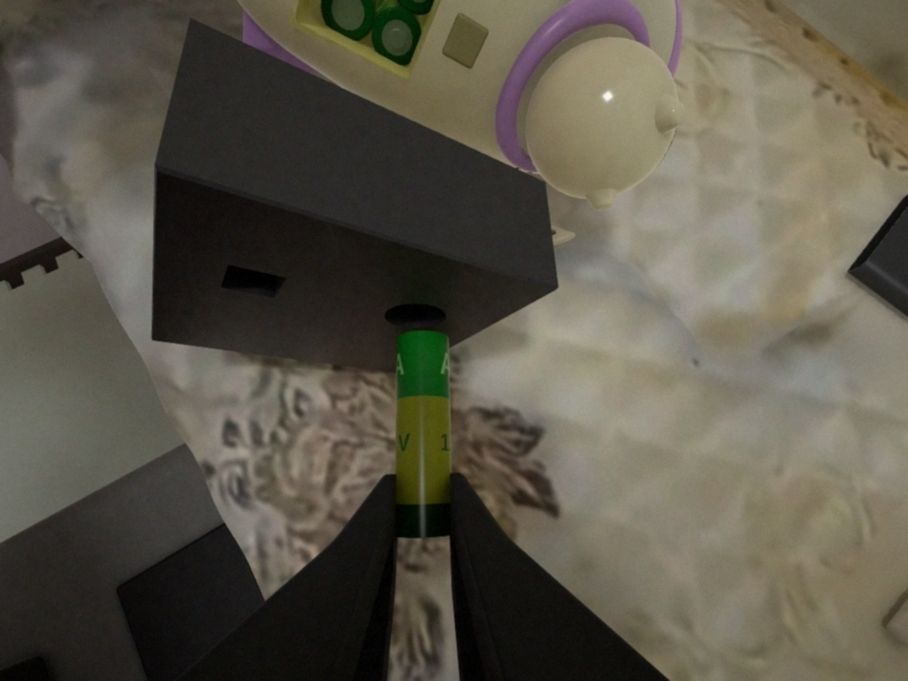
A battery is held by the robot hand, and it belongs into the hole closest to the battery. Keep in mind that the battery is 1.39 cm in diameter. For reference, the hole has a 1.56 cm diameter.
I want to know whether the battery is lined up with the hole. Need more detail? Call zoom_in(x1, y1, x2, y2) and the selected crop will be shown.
zoom_in(290, 280, 560, 550)
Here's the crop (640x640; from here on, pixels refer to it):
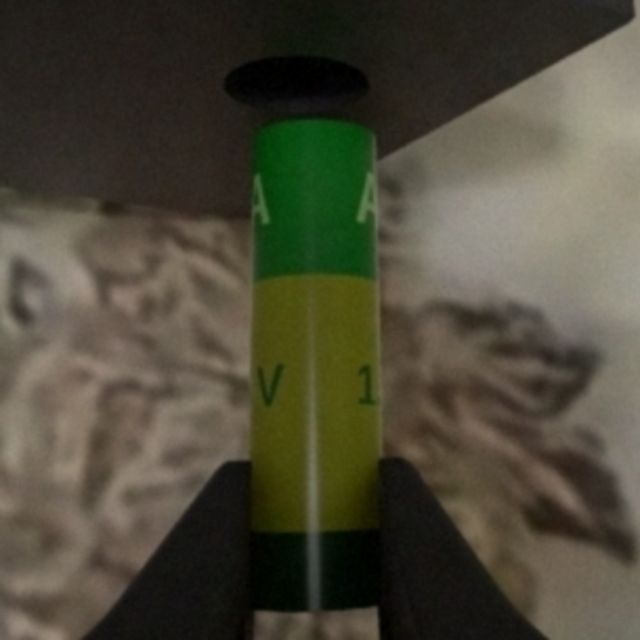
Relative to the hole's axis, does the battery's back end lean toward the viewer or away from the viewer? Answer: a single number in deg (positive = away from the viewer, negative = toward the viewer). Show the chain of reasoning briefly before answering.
If it were straight, the battery would be seen about 69° from end-on
It's seen about 71° from end-on
Its back end leans 71 - 69 = 2° away from the viewer, so its leading end points toward the viewer
Answer: 2
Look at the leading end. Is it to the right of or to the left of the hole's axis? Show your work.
Leading end at x=314, y=127, hole at x=296, y=86
Gap along the axis ≈ 1.7 mm
Pushed straight in, it lands at x=314, y=114
Its miss has a component of 17.7 px to the right
Scale that way ≈ 8.98 px/mm
Offset = 17.7 / 8.98 = 2.0 mm
Answer: right
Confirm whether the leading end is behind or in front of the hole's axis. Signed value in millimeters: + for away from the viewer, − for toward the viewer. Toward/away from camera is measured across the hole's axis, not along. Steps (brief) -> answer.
Leading end at x=314, y=127, hole at x=296, y=86
Gap along the axis ≈ 1.7 mm
Pushed straight in, it lands at x=314, y=114
Its miss has a component of 27.8 px away from the viewer
Scale that way ≈ 3.41 px/mm
Offset = 27.8 / 3.41 = 8.2 mm
Answer: 8.2
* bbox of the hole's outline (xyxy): [223, 55, 369, 113]
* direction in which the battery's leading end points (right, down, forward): [-0.02, -0.95, 0.31]
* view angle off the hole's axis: 67°
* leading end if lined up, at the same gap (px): x=296, y=101
